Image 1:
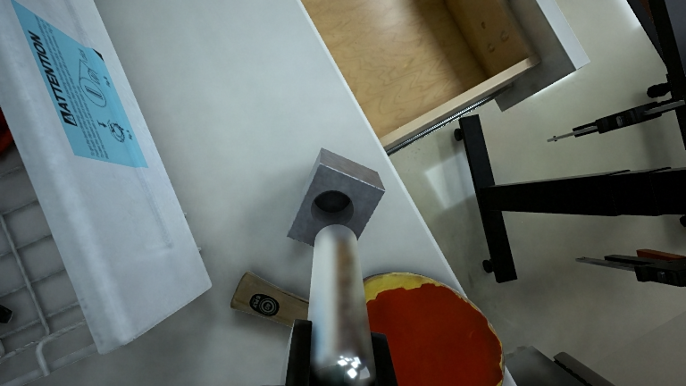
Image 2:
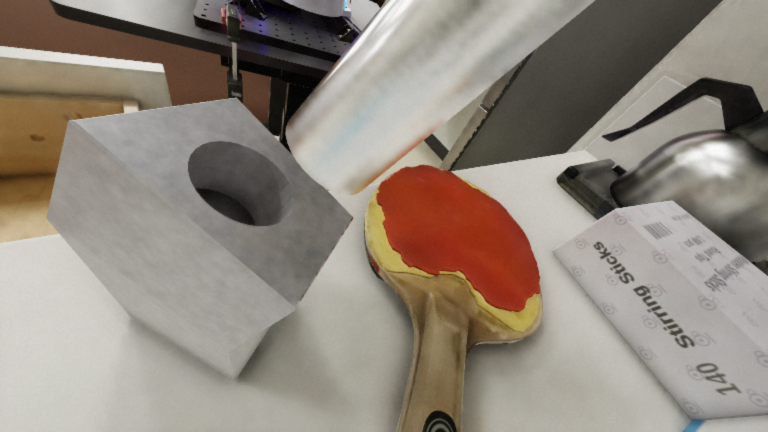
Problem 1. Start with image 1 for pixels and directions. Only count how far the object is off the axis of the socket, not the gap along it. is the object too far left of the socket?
no
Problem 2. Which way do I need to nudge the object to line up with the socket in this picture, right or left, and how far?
Left, 2 mm
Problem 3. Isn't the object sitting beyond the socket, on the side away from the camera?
Yes
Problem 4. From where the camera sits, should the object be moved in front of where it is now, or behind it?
in front
